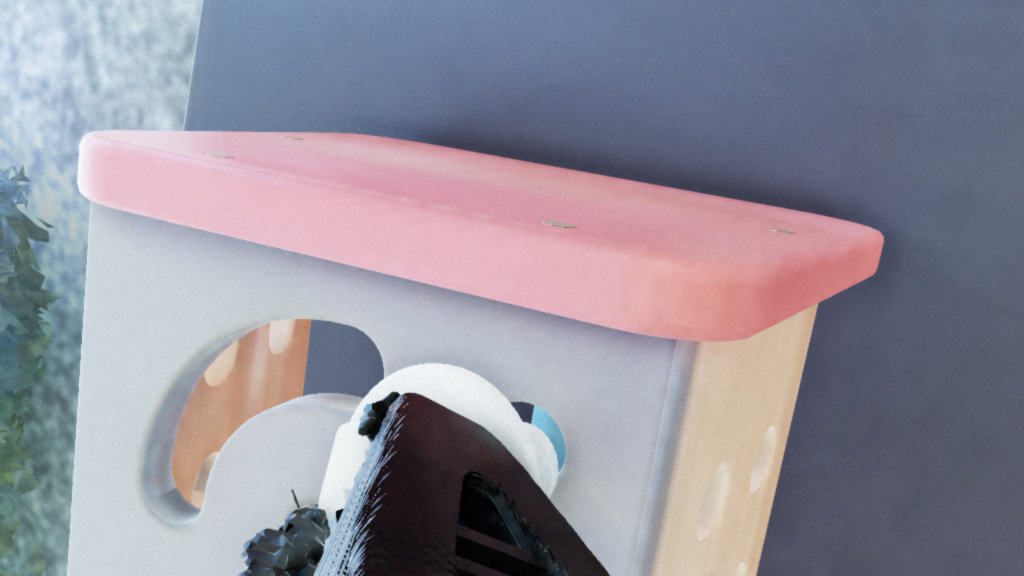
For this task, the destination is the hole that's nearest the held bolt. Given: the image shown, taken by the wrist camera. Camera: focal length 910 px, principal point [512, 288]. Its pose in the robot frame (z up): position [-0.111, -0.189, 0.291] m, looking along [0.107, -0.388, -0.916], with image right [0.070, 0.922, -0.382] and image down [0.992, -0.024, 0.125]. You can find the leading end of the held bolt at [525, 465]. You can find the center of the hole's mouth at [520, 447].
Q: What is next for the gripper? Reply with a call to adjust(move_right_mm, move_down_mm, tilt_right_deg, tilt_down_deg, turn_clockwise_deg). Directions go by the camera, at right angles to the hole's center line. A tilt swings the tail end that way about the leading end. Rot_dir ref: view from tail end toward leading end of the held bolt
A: adjust(-3.2, -0.8, 11, 10, 0)

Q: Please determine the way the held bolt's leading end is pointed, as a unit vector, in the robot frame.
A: [0.19, 0.17, -0.97]

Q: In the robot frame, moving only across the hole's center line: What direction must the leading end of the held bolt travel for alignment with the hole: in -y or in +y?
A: -y

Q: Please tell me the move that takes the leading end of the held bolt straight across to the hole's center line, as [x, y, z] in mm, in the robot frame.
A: [-1.1, -3.2, 0.0]

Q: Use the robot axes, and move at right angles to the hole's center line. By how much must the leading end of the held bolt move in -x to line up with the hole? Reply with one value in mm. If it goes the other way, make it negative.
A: 1.1

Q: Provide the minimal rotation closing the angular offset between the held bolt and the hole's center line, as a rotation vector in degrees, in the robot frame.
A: [-10, 11, 0]
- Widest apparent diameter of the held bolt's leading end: 86 px
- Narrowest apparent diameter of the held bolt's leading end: 71 px
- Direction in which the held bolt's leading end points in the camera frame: [0.54, 0.06, 0.84]
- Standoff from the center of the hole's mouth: 5.8 mm
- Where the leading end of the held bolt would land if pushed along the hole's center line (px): [538, 454]
